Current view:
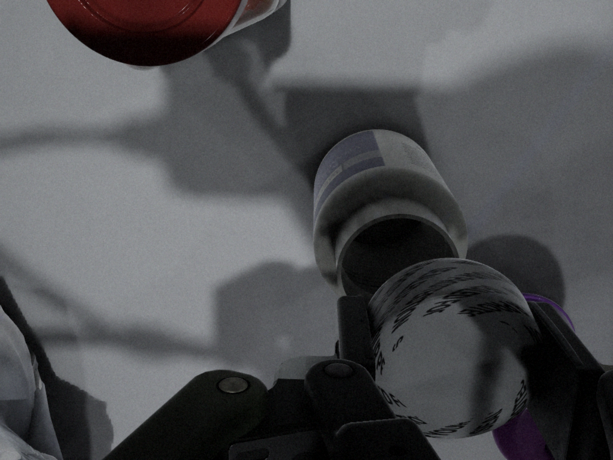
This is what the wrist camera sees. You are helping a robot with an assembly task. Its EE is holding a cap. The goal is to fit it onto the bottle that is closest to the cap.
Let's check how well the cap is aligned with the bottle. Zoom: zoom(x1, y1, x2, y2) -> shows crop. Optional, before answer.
zoom(260, 150, 540, 430)
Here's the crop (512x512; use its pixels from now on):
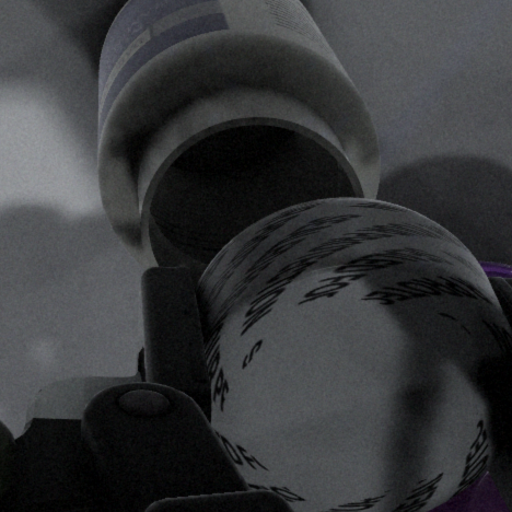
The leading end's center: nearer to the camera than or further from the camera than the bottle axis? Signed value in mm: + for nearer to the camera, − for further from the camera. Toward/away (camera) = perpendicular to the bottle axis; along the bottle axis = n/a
-5
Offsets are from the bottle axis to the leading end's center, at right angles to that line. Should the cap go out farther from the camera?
No
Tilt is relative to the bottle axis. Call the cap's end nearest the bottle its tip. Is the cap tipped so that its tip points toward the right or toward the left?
Its tip points toward the right.
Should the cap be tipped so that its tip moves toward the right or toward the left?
Its tip should move toward the left.
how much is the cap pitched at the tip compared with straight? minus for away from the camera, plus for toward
+6°
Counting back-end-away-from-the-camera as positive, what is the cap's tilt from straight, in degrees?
6 degrees
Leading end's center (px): (335, 326)
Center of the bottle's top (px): (253, 223)
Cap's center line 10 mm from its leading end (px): (347, 372)
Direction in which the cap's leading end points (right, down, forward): [0.03, -0.44, 0.90]
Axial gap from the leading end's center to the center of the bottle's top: 26 mm
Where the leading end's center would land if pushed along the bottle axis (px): (305, 243)
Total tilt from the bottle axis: 6 degrees
